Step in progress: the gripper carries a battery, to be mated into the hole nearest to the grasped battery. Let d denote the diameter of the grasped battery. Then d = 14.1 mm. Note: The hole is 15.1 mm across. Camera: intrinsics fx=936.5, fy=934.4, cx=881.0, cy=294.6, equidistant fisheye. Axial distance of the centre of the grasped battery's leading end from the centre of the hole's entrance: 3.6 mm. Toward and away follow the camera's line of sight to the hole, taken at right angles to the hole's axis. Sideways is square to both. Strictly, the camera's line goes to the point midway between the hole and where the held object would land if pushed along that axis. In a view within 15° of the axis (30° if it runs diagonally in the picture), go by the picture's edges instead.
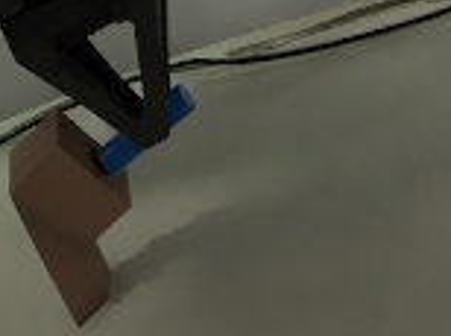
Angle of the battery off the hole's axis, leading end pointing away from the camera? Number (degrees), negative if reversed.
0
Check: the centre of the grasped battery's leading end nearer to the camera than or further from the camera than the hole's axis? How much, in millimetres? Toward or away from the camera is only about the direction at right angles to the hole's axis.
Can't tell exactly from this view: probably between 14 mm nearer and 0 mm. I'd look again from closer, or from another side.
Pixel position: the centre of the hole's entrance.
(99, 161)
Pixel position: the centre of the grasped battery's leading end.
(106, 163)
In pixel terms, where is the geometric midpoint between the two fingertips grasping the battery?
(158, 136)
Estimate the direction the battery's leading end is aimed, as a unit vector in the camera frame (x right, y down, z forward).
[-0.80, 0.55, -0.22]
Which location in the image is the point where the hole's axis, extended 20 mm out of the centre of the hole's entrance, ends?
(130, 133)
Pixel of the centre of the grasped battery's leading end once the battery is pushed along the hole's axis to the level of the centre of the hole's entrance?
(101, 168)
